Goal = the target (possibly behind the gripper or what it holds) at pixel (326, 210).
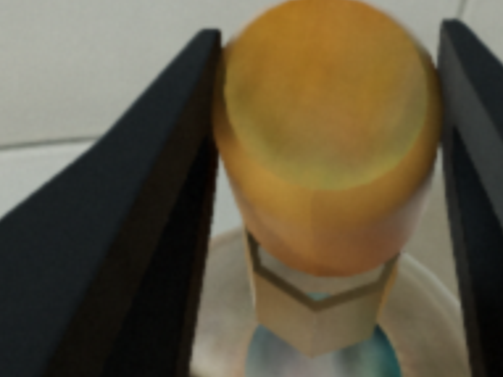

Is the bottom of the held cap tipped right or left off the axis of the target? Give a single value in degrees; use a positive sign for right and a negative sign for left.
0
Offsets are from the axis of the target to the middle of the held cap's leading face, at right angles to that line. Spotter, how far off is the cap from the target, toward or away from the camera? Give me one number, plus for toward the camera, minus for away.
-6 mm
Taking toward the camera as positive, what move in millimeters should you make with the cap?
6 mm
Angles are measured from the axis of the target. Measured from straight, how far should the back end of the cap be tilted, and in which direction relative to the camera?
3°, away from the camera
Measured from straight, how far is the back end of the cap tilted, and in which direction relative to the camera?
3°, toward the camera
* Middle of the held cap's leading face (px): (330, 162)
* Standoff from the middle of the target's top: 3 mm
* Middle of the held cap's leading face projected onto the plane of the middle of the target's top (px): (329, 171)
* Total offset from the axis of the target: 6 mm
